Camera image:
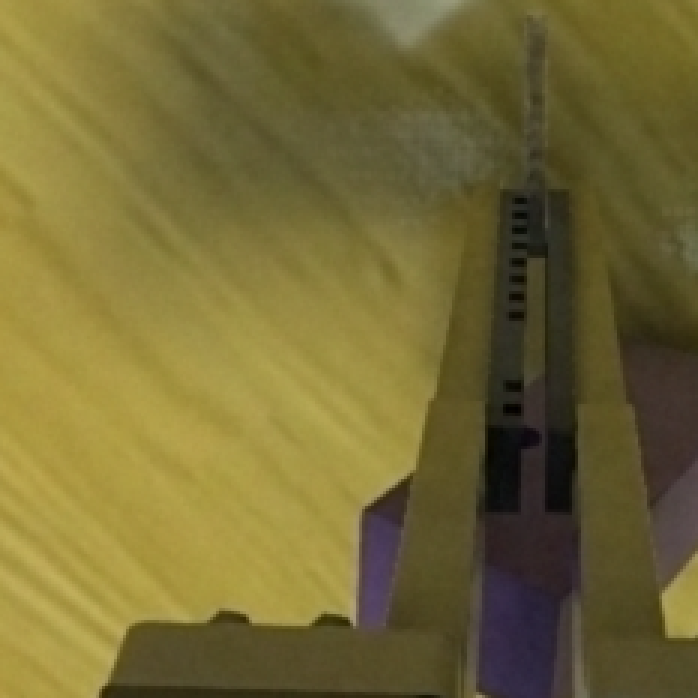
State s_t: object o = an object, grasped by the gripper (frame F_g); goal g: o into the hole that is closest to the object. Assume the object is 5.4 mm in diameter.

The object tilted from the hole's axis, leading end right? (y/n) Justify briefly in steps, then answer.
Leading end at (534, 252)
30 mm back along its center line: (535, 55)
If it were straight, that would be at (551, 48)
The difference has a component of 14.4 px left
At about 7.45 px/mm, that's 14.4 / 7.45 = 1.9 mm
Its tail end leans asin(1.9 / 30) = 4° that way, so its leading end points right
Final answer: yes

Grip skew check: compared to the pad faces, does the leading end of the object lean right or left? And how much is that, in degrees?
0 degrees

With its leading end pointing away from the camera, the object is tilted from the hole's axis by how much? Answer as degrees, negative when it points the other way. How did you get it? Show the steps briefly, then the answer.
If it were straight, the object would be seen about 67° from end-on
It's seen about 60° from end-on
Its tail end leans 67 - 60 = 7° towards the camera, so its leading end points away from the camera
Final answer: 7

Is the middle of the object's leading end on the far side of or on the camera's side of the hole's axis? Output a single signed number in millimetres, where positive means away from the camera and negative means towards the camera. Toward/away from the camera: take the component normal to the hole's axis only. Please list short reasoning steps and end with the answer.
Leading end at (534, 252), hole at (520, 437)
Gap along the axis ≈ 28.0 mm
Pushed straight in, it lands at (519, 424)
Its miss has a component of 12.3 px away from the camera
Scale that way ≈ 3.5 px/mm
Offset = 12.3 / 3.5 = 3.5 mm
Final answer: 3.5
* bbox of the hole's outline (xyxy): [499, 425, 542, 449]
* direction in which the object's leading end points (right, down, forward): [0.01, 0.90, 0.43]
